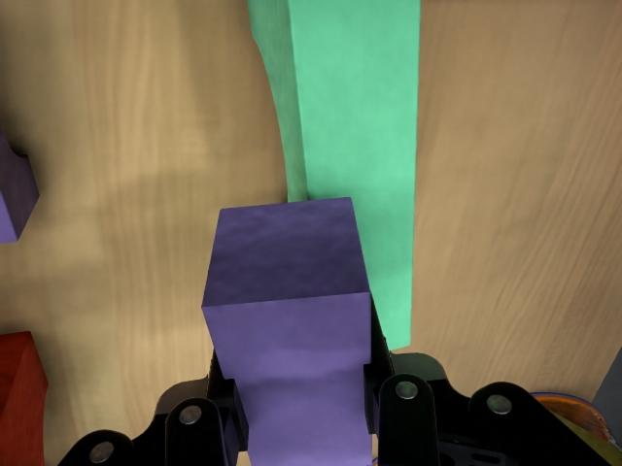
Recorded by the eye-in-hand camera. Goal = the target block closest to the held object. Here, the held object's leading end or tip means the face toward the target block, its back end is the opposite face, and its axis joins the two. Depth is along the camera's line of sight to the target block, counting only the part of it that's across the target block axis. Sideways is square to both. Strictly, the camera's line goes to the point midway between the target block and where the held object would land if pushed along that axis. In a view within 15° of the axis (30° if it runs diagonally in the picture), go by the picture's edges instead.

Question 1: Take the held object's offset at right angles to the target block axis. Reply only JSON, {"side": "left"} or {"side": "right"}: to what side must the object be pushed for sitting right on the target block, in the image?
{"side": "right"}

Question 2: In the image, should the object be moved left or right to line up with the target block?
Right

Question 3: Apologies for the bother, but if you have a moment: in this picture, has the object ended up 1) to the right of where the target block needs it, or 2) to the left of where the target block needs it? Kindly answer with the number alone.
2

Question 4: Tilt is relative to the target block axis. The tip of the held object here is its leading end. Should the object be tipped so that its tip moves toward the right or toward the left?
Its tip should move toward the left.

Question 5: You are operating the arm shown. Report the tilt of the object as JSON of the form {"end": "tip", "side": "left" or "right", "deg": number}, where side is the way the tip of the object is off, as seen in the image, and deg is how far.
{"end": "tip", "side": "right", "deg": 14}

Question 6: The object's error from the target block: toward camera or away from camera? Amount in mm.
Away from camera, 16.2 mm.

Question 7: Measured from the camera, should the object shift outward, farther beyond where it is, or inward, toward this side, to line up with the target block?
Inward

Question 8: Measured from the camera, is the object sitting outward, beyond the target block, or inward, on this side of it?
Outward
